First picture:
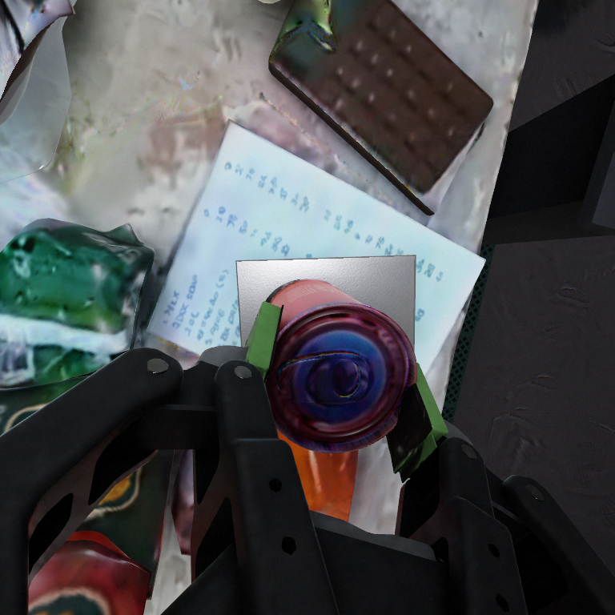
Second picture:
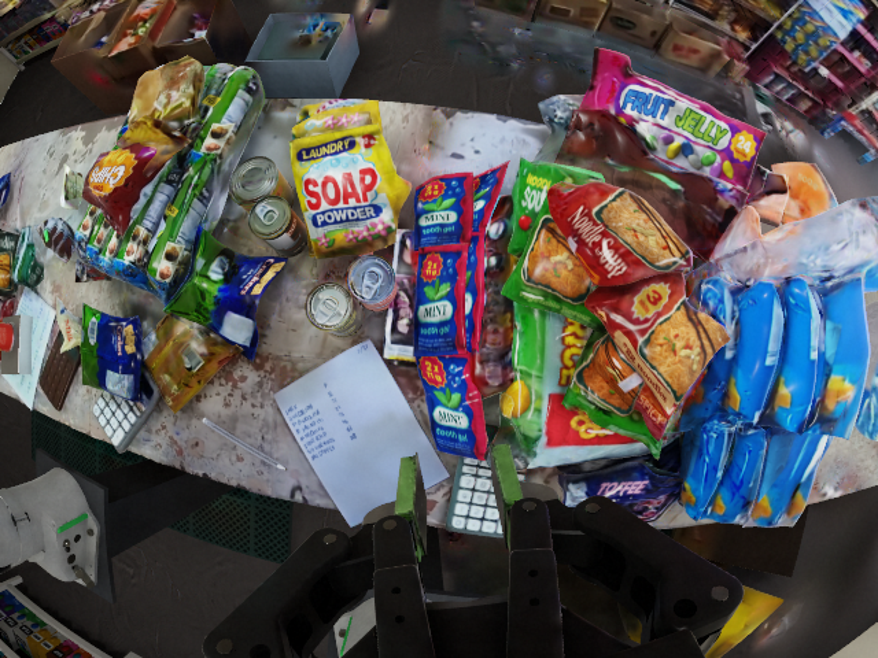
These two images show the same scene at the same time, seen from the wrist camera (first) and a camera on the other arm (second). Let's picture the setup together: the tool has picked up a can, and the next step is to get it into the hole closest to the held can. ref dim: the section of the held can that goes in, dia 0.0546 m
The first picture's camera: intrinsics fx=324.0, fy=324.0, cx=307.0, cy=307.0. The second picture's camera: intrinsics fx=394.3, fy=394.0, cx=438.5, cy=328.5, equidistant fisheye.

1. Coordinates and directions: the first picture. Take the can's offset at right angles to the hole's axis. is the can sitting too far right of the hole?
yes

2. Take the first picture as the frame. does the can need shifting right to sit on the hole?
no

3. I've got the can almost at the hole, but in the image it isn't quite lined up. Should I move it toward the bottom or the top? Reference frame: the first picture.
bottom

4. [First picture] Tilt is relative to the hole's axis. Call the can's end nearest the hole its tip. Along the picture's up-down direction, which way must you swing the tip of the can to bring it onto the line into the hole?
Downward

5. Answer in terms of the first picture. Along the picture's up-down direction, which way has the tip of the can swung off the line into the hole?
Upward

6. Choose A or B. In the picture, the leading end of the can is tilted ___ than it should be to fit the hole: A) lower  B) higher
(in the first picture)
B
